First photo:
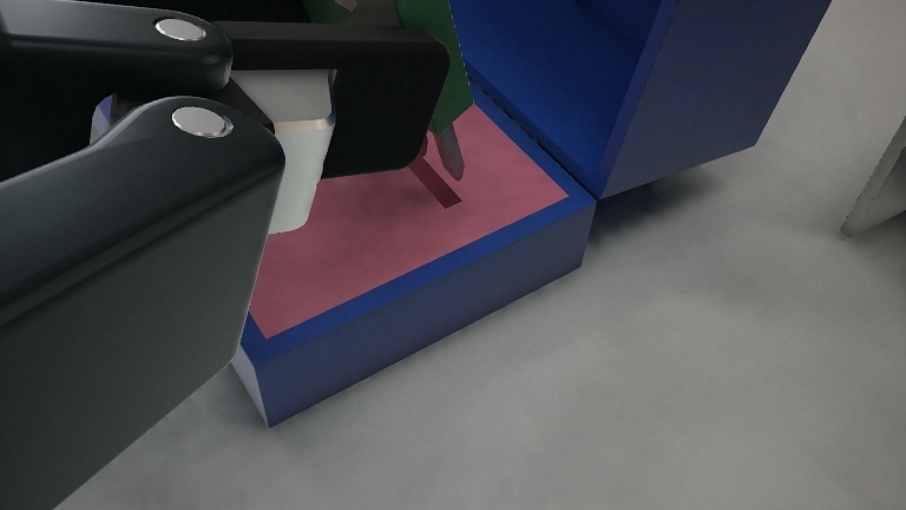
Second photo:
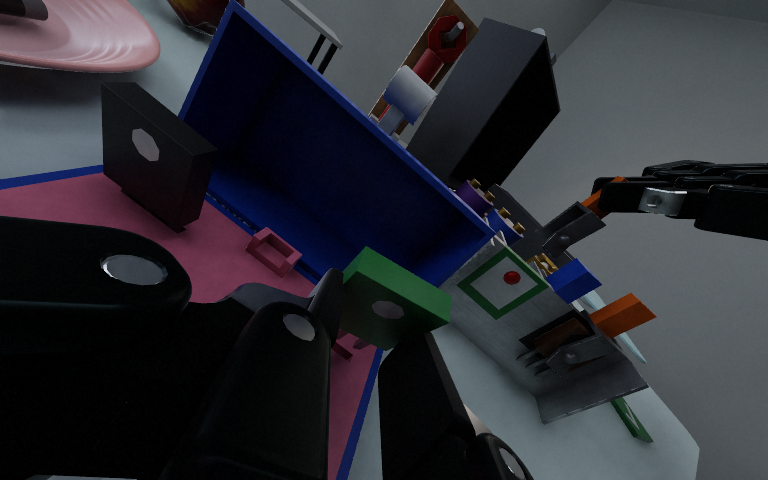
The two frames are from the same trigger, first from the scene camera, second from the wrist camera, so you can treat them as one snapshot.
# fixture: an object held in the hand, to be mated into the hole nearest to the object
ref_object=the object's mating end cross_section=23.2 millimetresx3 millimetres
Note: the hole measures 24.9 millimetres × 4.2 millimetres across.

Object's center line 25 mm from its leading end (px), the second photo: (360, 318)
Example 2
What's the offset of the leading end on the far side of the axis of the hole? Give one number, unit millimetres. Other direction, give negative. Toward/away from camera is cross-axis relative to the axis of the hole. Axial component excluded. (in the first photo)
0.1
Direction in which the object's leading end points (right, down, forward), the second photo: [-0.51, 0.52, 0.69]
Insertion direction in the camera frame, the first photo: [-0.04, 0.65, 0.76]
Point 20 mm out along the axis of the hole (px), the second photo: (355, 317)
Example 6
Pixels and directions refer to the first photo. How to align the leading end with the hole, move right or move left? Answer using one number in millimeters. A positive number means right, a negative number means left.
-0.6
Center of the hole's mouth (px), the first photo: (419, 166)
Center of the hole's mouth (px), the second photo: (328, 341)
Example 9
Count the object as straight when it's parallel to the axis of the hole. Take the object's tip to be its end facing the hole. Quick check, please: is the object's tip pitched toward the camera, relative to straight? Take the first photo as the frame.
No
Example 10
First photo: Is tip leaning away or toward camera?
away
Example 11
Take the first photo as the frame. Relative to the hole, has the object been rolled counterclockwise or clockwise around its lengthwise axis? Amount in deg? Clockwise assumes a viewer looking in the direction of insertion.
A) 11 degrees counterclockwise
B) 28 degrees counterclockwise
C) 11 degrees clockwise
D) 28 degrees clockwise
A
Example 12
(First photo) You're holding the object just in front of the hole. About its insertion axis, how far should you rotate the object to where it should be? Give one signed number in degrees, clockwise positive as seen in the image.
+11°
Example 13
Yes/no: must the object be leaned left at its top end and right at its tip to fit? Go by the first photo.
no
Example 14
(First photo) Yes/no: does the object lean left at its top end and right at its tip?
yes
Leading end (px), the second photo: (333, 337)
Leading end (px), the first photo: (422, 154)
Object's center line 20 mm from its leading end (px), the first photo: (397, 82)
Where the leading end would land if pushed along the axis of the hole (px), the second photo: (329, 340)
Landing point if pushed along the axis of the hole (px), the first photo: (422, 166)
